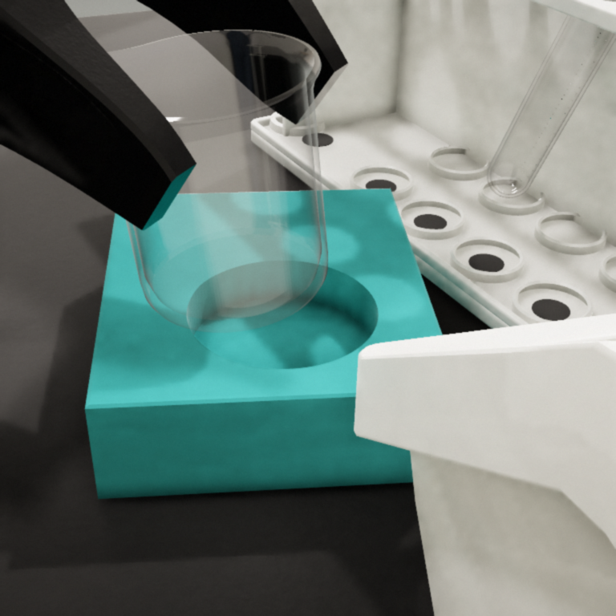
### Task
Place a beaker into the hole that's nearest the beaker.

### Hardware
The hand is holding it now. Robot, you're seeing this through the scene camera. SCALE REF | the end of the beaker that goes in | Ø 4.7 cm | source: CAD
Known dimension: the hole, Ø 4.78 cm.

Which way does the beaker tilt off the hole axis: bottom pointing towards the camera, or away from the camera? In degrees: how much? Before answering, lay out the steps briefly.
If it were straight, the beaker would be seen about 57° from end-on
It's seen about 57° from end-on
Its back end leans 57 - 57 = 0°
Answer: 0°

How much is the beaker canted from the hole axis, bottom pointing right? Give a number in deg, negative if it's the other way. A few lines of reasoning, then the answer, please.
Bottom at (236, 280)
50 mm back along its center line: (206, 92)
If it were straight, that would be at (231, 90)
The difference has a component of 24.2 px left
At about 4.53 px/mm, that's 24.2 / 4.53 = 5.3 mm
Its back end leans asin(5.3 / 50) = 6° that way, so its bottom points right
Answer: 6

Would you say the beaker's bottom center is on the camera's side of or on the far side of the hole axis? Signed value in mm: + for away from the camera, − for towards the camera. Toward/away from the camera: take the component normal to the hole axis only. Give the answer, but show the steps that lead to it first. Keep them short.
Bottom at (236, 280), hole at (282, 310)
Gap along the axis ≈ 5.5 mm
Pushed straight in, it lands at (237, 298)
Its miss has a component of 12.5 px away from the camera
Scale that way ≈ 2.21 px/mm
Offset = 12.5 / 2.21 = 5.7 mm
Answer: 5.7

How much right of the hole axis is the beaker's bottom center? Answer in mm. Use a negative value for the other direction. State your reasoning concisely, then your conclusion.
Bottom at (236, 280), hole at (282, 310)
Gap along the axis ≈ 5.5 mm
Pushed straight in, it lands at (237, 298)
Its miss has a component of 44.8 px left
Scale that way ≈ 3.97 px/mm
Offset = 44.8 / 3.97 = 11.3 mm
Answer: -11.3

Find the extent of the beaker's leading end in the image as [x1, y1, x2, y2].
[146, 232, 326, 334]

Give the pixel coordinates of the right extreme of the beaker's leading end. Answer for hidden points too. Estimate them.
(326, 270)

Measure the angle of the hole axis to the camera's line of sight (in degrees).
56

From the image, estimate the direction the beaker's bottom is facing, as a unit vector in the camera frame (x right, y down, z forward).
[0.09, 0.81, 0.58]
